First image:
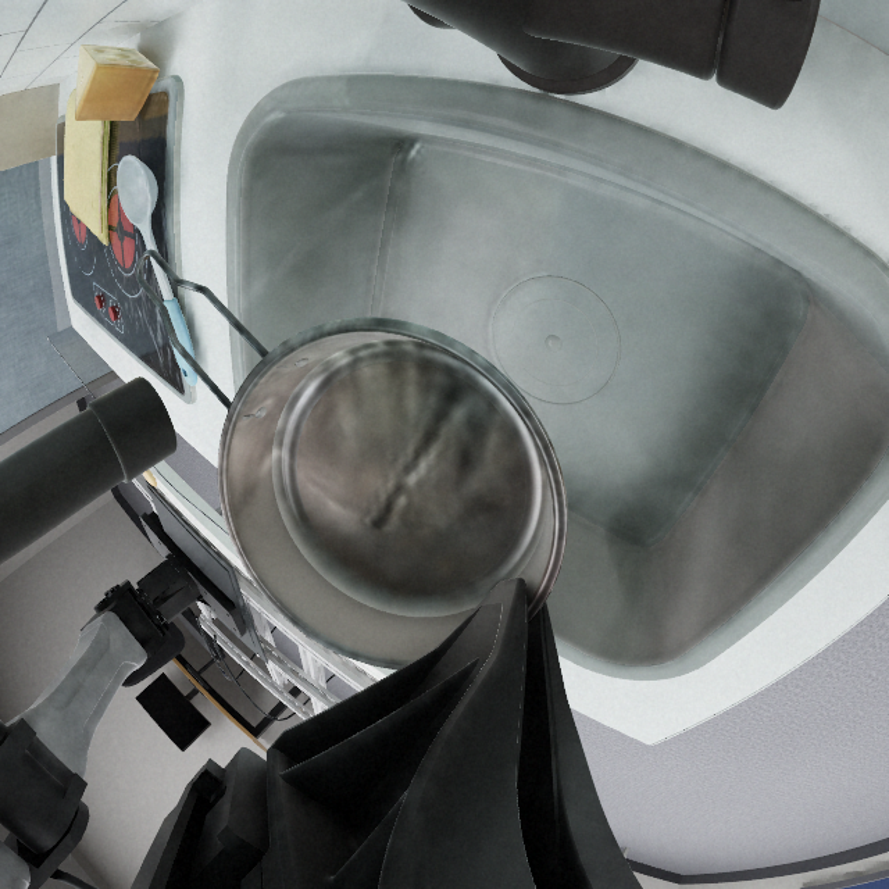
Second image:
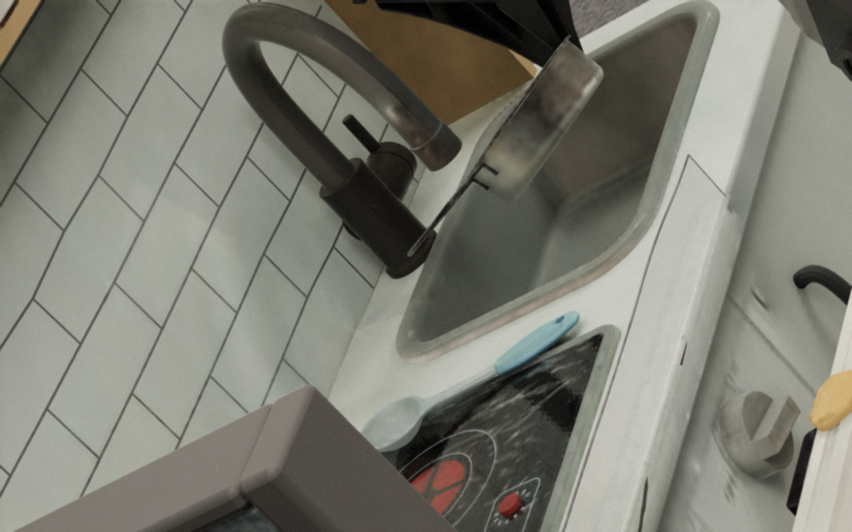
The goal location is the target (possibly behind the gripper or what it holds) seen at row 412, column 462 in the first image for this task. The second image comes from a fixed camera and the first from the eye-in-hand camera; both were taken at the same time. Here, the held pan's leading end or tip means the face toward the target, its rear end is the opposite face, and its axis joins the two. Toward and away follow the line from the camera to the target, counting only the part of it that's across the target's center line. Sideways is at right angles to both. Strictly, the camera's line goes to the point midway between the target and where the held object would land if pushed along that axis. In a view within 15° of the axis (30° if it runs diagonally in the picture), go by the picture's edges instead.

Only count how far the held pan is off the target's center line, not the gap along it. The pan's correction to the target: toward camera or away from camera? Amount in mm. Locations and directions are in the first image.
Toward camera, 22 mm.

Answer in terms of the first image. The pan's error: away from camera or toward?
Away from the camera.

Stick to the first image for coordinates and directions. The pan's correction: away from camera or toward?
Toward the camera.

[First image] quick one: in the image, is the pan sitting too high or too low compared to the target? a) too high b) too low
b

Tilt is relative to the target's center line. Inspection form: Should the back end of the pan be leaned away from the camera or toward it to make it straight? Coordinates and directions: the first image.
The back end should be leaned 25° away from the camera.

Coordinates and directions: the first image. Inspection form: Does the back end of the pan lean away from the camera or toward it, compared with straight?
The back end leans 25° toward the camera.
